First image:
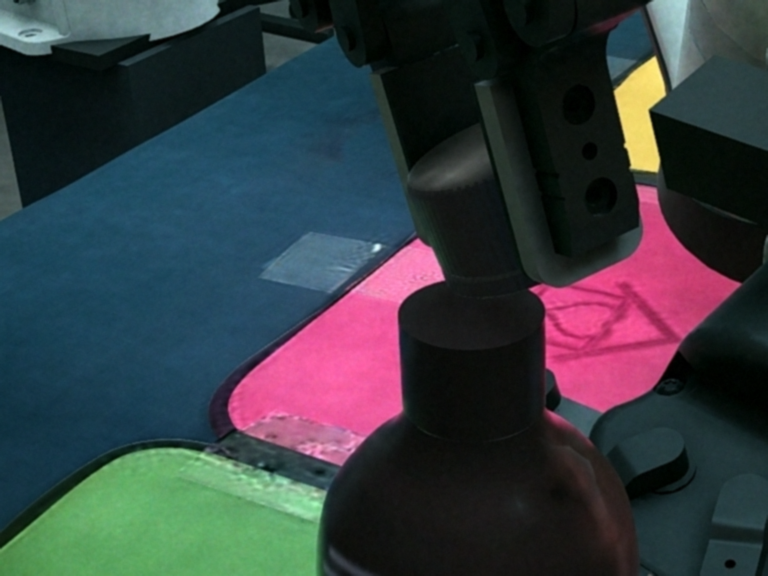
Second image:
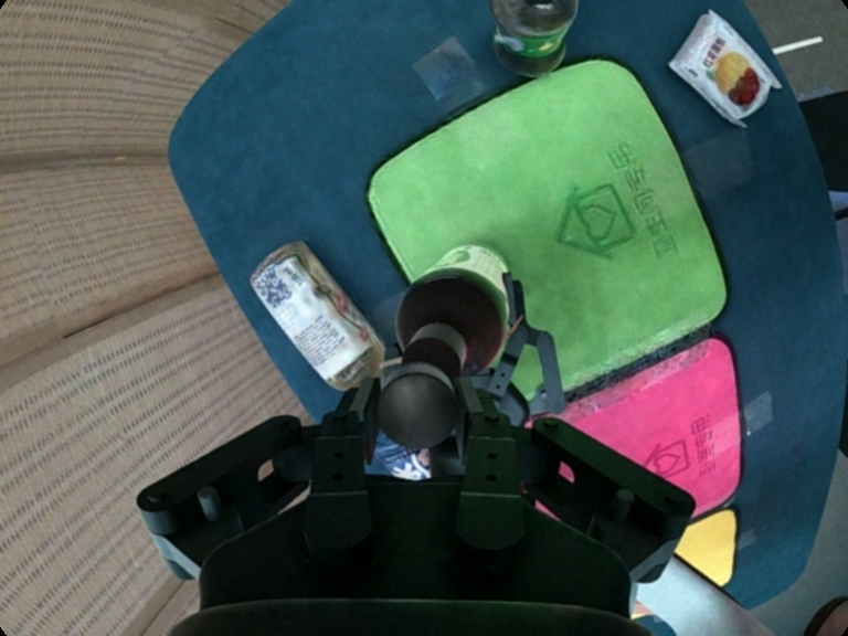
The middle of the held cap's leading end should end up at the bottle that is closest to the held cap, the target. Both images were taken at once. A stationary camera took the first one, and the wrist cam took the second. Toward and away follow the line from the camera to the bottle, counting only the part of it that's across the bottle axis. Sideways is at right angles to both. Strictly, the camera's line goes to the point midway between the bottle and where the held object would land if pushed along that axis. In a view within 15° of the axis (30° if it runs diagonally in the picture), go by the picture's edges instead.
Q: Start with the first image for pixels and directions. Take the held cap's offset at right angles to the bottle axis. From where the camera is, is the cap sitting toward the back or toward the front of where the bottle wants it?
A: back
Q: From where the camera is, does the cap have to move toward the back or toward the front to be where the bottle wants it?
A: front
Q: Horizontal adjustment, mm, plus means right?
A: -11 mm
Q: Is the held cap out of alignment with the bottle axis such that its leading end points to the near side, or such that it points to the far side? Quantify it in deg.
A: 4.1° to the near side
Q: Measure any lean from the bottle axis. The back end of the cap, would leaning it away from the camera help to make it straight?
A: No
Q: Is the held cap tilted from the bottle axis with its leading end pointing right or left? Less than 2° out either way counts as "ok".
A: right
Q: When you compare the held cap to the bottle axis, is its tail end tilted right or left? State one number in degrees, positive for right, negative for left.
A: -20.4
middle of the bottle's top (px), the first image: (471, 311)
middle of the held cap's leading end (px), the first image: (530, 254)
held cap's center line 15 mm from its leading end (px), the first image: (500, 183)
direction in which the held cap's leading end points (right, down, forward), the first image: [0.40, 0.84, 0.36]
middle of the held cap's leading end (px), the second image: (417, 397)
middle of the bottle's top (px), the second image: (430, 366)
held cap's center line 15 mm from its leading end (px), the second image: (417, 407)
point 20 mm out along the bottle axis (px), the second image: (420, 387)
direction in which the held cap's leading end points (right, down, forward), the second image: [-0.02, -0.06, 1.00]
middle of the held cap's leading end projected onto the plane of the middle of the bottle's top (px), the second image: (422, 386)
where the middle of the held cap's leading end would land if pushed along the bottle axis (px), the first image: (531, 303)
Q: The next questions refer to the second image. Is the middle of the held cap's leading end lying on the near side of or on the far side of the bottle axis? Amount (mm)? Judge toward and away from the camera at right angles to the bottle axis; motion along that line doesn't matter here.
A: 12 mm to the far side
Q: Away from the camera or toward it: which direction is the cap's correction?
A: Toward the camera.
